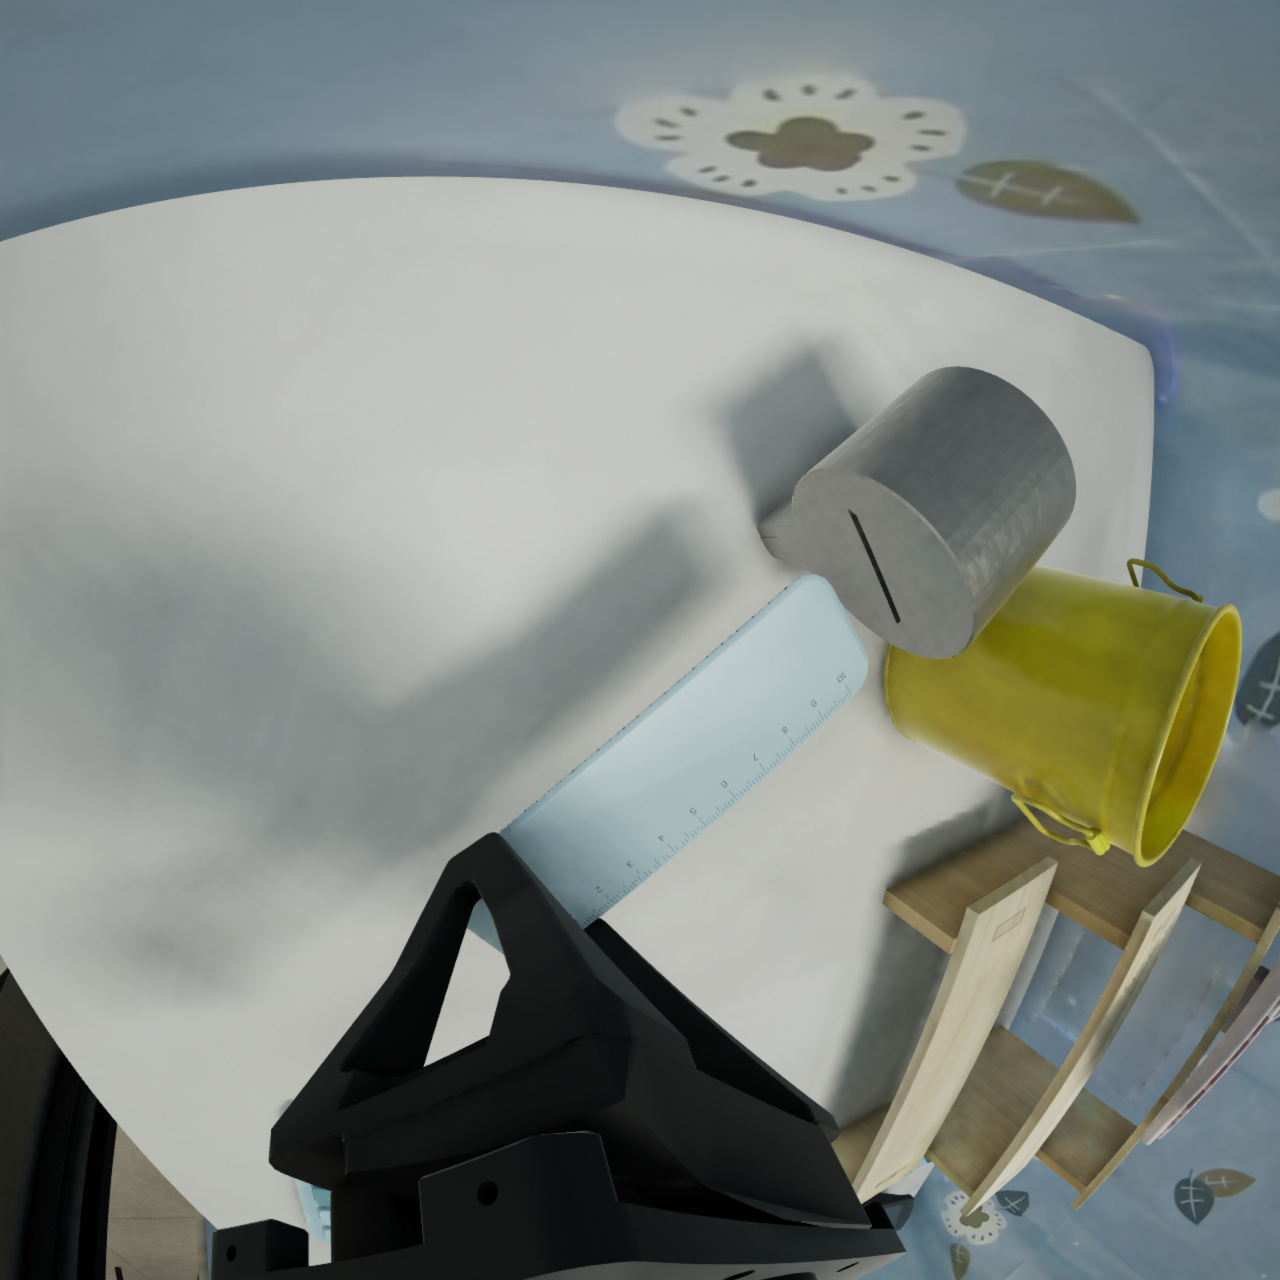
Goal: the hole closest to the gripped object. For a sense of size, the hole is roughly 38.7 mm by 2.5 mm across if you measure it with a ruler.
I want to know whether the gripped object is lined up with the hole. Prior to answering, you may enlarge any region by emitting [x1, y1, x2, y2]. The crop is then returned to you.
[360, 300, 1000, 940]
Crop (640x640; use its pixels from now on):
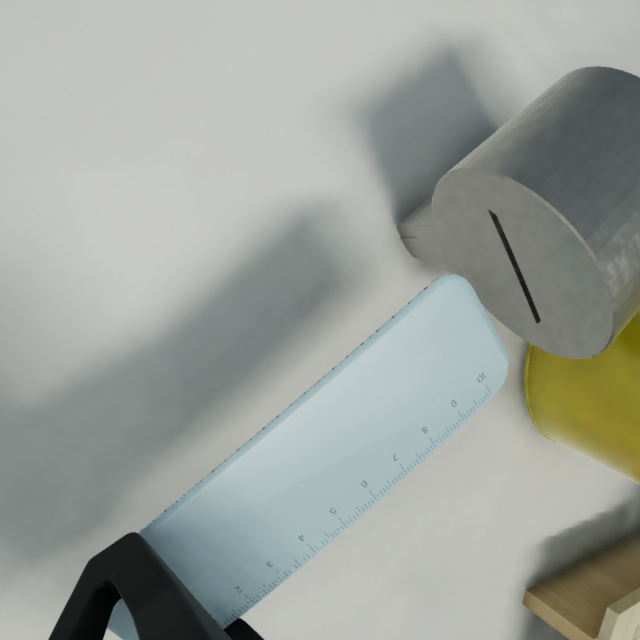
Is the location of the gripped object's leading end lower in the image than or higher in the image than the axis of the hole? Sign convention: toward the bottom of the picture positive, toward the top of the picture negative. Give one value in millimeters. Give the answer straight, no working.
+4.4
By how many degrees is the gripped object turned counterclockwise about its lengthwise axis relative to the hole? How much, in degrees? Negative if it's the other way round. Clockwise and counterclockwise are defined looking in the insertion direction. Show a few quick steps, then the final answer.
Across its leading end, its midline runs from (465, 273) to (512, 363)
Matched to the hole, that would run from (467, 273) to (511, 362)
So it's rolled about 2° counterclockwise
Final answer: +2
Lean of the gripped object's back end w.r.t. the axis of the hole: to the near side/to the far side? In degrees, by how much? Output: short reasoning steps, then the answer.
If it were straight, the gripped object would be seen about 65° from end-on
It's seen about 69° from end-on
Its back end leans 69 - 65 = 4° to the far side, so its leading end points to the near side
Final answer: Far side, 4°
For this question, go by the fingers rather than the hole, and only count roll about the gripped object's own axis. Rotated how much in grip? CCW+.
+2°
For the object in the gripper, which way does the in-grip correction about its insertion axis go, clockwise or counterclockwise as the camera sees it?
clockwise
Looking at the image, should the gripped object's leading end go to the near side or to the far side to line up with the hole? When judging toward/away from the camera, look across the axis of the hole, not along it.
Far side
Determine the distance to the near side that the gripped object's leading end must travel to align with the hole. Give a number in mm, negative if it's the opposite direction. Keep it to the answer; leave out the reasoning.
-4.0
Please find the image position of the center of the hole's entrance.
(517, 269)
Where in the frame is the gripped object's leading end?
(490, 320)
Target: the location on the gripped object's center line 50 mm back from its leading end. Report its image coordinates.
(341, 455)
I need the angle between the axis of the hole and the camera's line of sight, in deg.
60°
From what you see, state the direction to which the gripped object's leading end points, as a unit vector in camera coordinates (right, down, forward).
[0.76, -0.64, 0.11]
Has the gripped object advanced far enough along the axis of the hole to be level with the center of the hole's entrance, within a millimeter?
No
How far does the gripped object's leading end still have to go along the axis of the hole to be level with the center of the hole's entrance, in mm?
17.9 mm
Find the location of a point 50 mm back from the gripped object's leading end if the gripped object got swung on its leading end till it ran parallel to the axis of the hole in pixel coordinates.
(345, 458)
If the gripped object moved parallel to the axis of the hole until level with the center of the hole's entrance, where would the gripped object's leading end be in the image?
(534, 276)
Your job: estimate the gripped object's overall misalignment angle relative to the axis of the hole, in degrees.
4°
